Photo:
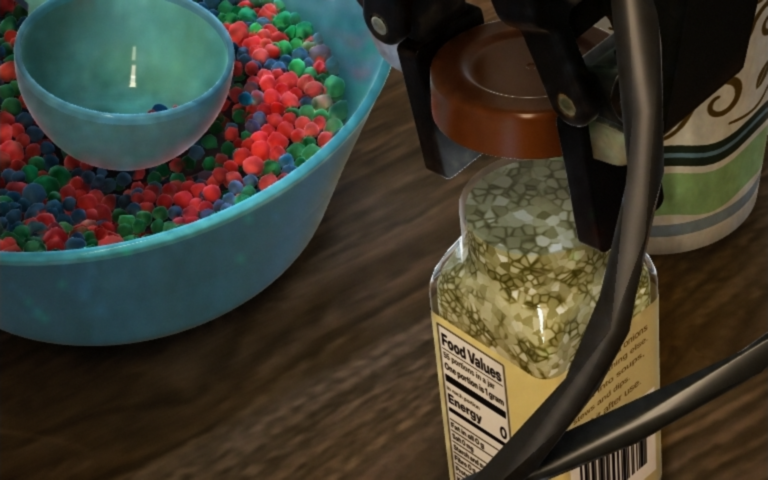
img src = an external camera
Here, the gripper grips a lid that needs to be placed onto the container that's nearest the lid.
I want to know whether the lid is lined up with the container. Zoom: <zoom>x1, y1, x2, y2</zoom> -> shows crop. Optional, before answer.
<zoom>310, 0, 680, 370</zoom>
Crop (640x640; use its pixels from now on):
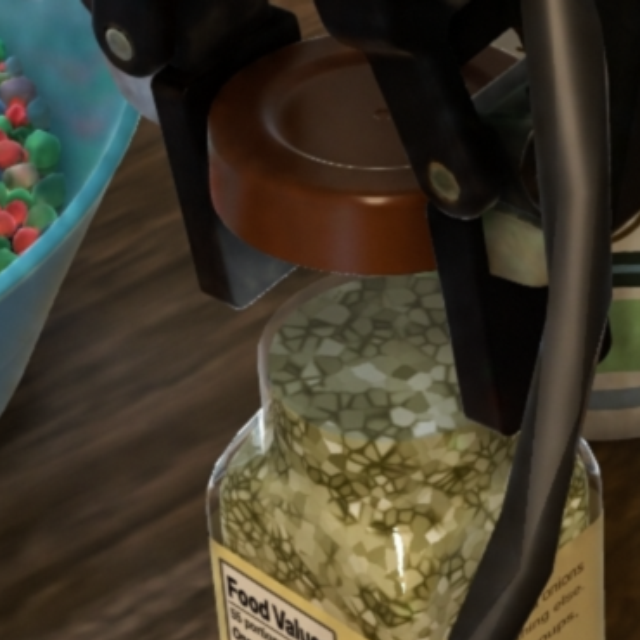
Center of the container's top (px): x=394, y=349
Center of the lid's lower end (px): x=384, y=186
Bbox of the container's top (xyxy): [257, 260, 531, 441]
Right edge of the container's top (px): x=533, y=339
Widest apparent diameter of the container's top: 275 px
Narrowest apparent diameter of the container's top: 180 px
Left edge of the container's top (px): x=256, y=359
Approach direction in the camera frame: [0.10, 0.73, 0.67]
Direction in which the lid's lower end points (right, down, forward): [0.06, 0.83, 0.56]
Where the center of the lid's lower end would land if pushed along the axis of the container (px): x=397, y=354

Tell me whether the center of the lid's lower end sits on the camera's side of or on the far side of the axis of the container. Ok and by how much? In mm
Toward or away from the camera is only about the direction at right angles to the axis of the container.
1 mm to the camera's side

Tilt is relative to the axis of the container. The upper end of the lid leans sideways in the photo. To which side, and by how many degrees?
Right, 2°

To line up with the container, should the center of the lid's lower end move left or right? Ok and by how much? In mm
0 mm

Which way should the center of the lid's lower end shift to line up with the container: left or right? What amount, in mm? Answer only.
0 mm

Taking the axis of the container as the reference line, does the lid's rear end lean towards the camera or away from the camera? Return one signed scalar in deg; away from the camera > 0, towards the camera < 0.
8

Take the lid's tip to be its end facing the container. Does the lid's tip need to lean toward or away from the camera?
It needs to lean away from the camera.
